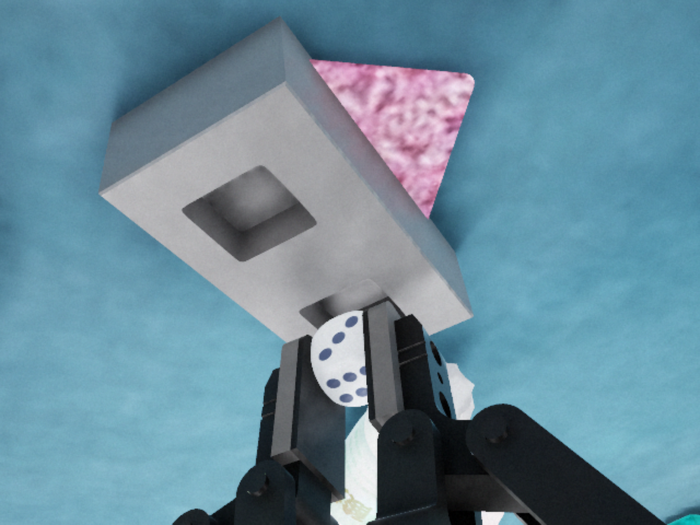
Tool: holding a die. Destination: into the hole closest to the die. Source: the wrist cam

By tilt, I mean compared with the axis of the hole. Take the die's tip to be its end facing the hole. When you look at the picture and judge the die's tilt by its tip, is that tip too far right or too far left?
The tip is too far right.
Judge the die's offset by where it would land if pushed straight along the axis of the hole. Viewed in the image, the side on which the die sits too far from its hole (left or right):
Left
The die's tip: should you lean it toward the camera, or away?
toward
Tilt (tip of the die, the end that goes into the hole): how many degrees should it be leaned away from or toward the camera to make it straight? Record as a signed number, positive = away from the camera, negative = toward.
-10°
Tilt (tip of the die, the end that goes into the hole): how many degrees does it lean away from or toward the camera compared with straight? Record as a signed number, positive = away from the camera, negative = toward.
10°
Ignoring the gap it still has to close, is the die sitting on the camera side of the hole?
Yes
